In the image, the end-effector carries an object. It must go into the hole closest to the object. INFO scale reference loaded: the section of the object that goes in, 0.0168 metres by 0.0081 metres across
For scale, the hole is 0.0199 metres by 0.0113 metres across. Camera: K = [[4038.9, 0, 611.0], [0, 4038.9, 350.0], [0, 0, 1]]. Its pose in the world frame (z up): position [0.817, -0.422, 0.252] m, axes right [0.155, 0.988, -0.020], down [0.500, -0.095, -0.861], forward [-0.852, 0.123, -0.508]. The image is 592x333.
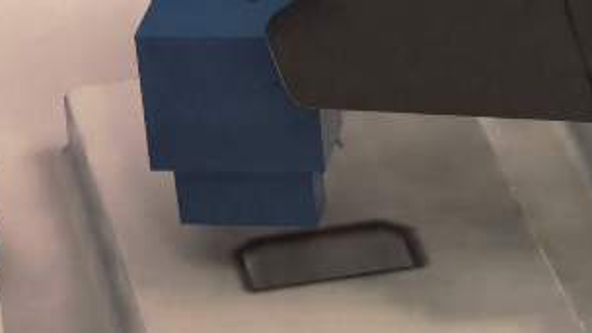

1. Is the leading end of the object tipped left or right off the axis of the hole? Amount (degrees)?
Right, 2 deg

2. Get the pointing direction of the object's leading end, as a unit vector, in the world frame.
[0.00, 0.03, -1.00]

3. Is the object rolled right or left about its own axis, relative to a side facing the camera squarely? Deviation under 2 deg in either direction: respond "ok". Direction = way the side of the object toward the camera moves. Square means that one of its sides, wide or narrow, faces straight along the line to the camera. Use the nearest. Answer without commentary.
Left

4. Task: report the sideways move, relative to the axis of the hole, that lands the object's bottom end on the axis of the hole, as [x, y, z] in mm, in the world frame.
[-0.8, 8.2, 0.0]

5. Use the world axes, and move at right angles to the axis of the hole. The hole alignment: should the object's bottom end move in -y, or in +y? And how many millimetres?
+y, 8.2 mm

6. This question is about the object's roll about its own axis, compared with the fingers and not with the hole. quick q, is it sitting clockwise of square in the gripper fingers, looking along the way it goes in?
yes

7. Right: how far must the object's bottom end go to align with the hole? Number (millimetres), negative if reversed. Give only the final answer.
8.2

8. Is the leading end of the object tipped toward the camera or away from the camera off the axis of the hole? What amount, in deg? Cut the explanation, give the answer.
0 deg

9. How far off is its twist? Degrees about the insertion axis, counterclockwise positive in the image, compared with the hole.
-21

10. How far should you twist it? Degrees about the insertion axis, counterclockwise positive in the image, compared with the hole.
+21

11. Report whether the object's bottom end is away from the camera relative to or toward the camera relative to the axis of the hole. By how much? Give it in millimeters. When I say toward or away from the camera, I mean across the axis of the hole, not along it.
Toward, 1.2 mm

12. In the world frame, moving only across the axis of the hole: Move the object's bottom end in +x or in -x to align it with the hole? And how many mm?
-x, 0.8 mm

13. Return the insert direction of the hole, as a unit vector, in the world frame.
[0.00, 0.00, -1.00]

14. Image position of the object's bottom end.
(255, 210)

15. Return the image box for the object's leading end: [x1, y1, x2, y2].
[180, 193, 324, 227]

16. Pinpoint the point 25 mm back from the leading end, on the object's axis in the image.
(235, 21)

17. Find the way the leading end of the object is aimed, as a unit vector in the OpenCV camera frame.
[0.05, 0.86, 0.51]

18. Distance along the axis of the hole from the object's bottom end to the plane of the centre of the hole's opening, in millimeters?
7.2 mm

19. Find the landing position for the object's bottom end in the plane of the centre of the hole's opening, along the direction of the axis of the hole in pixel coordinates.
(259, 263)

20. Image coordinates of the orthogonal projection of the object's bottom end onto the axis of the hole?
(323, 200)
